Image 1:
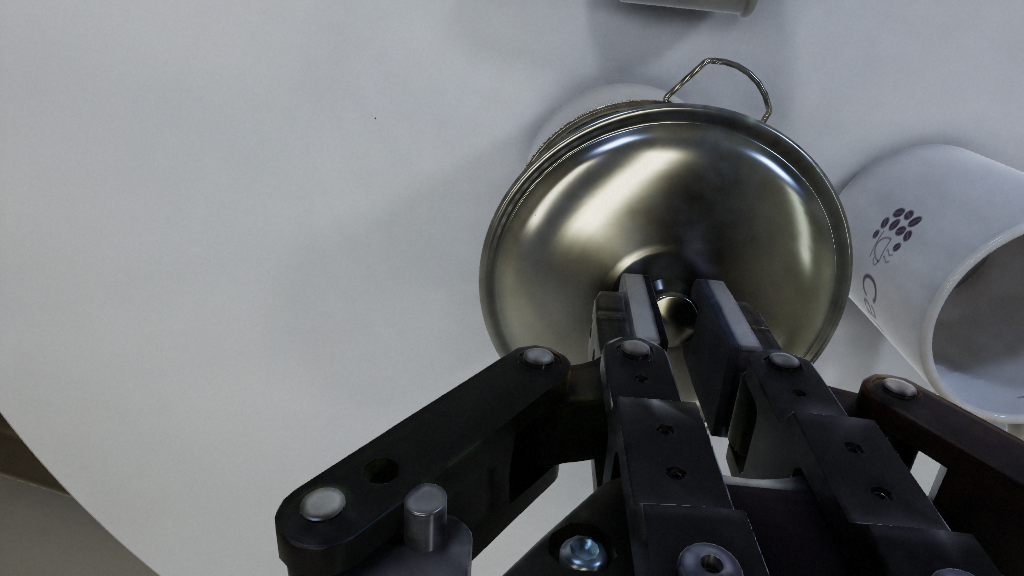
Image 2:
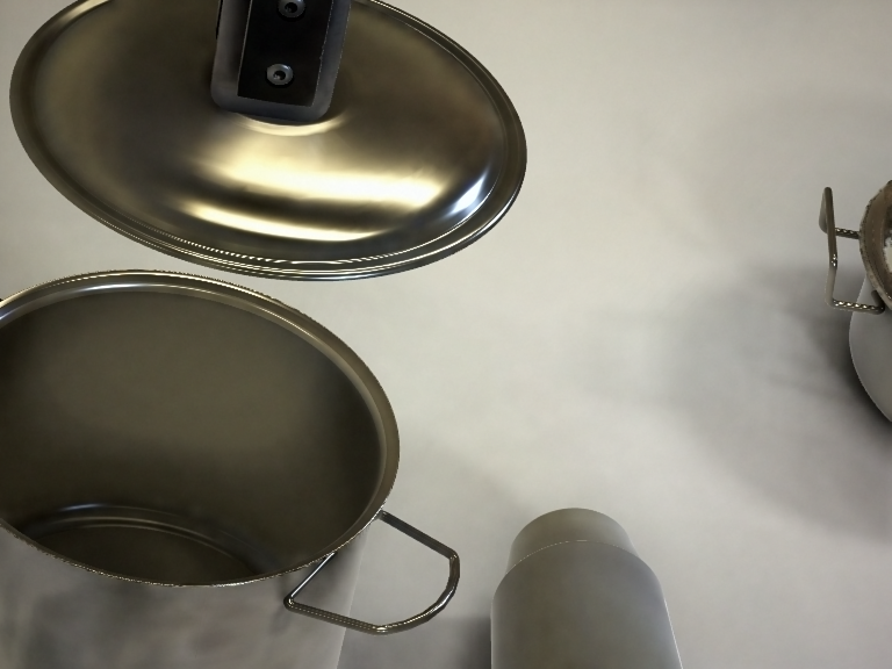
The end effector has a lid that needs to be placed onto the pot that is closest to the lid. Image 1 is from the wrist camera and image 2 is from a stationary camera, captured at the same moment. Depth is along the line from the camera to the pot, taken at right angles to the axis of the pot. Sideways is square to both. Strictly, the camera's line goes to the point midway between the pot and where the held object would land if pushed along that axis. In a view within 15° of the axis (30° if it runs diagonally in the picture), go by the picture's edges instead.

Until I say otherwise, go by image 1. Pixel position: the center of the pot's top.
[634, 229]

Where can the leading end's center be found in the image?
[660, 289]

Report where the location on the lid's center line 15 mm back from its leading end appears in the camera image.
[668, 315]

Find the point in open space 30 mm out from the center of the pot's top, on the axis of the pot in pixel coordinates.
[644, 259]

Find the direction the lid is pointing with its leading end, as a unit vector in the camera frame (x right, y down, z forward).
[0.07, -0.43, 0.90]

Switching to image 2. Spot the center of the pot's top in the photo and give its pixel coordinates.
[168, 418]

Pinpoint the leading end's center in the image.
[271, 117]

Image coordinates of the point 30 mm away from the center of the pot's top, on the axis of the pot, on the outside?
[187, 304]

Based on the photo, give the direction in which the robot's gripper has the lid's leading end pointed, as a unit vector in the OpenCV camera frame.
[-0.18, 0.76, 0.62]

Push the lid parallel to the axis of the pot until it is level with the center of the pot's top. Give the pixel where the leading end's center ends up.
[217, 416]

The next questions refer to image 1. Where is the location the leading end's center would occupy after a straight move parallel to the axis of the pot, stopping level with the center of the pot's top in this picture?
[631, 203]

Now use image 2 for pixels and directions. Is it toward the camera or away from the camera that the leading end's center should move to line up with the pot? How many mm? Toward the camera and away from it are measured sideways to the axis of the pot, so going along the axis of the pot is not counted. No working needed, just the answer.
toward, 3 mm

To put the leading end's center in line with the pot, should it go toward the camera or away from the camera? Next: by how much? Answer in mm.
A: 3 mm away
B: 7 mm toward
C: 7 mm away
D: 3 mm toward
D

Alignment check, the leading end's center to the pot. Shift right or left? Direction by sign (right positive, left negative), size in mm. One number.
-10

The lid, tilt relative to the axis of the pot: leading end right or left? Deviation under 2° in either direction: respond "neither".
neither

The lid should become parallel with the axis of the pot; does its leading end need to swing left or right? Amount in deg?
left, 1°
